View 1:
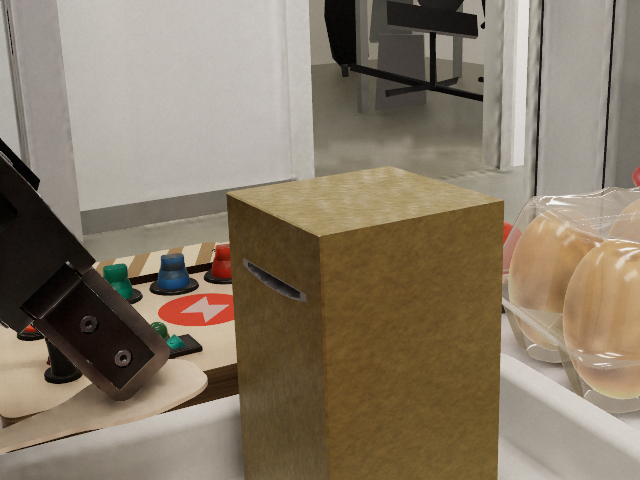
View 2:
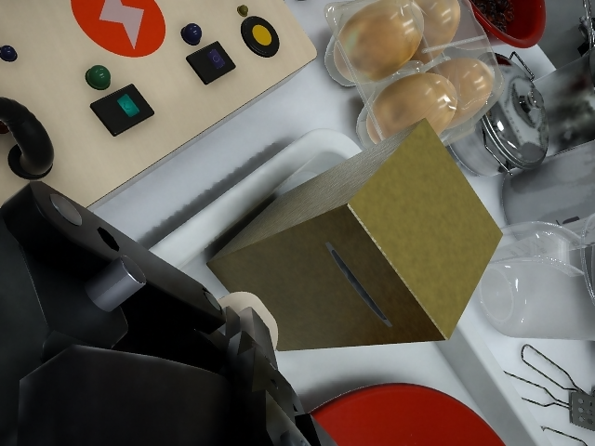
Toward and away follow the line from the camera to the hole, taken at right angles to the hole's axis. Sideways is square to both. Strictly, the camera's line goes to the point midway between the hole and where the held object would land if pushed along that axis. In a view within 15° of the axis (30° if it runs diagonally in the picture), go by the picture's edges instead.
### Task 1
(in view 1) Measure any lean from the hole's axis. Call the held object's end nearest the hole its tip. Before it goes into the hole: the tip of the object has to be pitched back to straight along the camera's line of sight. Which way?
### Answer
Away from the lens

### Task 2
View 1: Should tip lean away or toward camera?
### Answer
away

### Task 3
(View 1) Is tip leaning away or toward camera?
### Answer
toward

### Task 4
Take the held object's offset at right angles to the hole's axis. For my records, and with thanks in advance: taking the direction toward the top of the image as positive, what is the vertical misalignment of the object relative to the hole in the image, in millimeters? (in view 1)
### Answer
-20 mm

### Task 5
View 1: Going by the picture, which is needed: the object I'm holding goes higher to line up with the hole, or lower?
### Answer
higher

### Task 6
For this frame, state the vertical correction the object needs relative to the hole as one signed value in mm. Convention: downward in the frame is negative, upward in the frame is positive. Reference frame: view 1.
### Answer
+20 mm

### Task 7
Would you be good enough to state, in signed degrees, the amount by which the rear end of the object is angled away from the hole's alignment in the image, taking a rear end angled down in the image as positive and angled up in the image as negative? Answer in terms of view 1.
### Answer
+4°

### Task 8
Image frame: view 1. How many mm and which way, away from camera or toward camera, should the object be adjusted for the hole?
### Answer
21 mm toward the camera.

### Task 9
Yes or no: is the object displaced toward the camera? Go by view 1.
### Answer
No
